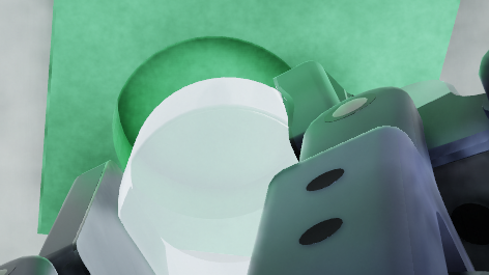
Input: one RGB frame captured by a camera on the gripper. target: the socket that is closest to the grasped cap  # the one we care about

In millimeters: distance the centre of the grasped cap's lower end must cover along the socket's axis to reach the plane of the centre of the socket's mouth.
15 mm
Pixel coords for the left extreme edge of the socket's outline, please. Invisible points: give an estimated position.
(112, 134)
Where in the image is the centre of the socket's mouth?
(214, 132)
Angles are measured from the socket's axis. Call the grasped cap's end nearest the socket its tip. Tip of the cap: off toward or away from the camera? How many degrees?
Away, 11°
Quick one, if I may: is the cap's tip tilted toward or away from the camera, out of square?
Away
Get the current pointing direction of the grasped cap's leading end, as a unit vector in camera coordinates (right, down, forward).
[-0.06, -0.28, 0.96]
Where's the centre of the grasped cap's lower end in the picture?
(228, 172)
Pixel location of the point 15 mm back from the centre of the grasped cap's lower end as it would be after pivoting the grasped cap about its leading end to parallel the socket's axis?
(230, 224)
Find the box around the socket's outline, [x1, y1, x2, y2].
[112, 36, 315, 219]
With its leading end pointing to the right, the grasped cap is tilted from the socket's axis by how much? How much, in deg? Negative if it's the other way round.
1
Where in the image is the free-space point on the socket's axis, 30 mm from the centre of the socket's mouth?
(216, 227)
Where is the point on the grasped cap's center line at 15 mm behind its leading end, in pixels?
(228, 204)
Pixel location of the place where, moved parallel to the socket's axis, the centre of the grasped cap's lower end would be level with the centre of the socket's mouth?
(226, 130)
